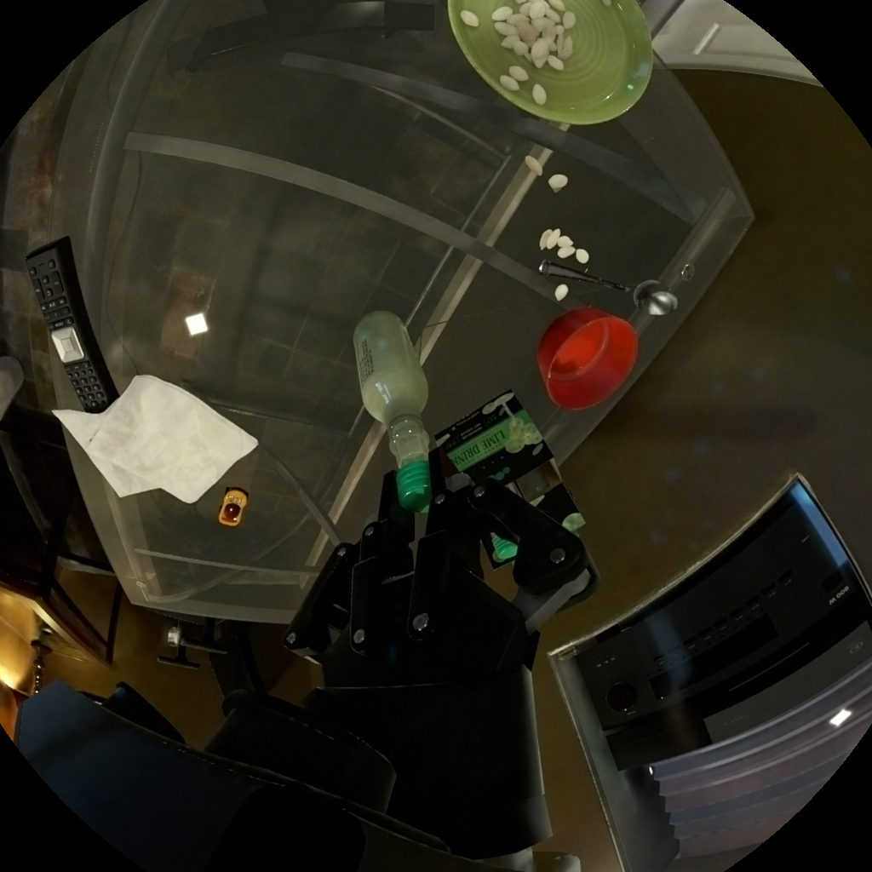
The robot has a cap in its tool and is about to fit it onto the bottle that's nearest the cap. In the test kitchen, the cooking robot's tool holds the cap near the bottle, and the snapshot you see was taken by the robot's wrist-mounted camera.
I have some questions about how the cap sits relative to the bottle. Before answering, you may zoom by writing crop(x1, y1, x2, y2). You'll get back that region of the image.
crop(380, 420, 480, 520)
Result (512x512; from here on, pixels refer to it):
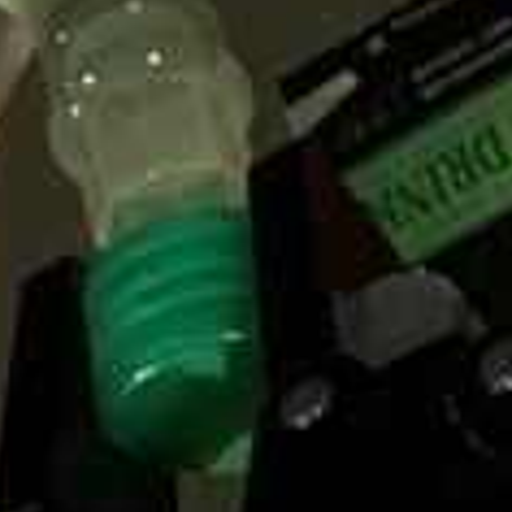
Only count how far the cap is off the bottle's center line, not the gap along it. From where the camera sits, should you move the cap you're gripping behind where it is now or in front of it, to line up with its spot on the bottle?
Behind
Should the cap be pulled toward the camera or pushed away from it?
pushed
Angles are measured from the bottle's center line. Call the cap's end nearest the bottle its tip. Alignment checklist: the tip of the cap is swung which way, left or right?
right
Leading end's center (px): (203, 278)
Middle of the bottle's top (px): (179, 219)
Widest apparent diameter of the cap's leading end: 239 px
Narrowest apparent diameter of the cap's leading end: 145 px
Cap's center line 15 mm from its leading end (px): (221, 393)
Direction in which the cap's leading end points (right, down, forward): [-0.15, -0.71, 0.68]
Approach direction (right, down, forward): [-0.25, -0.69, 0.68]
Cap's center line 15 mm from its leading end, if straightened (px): (235, 390)
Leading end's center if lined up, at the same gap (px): (207, 319)
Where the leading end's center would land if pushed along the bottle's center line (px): (174, 178)
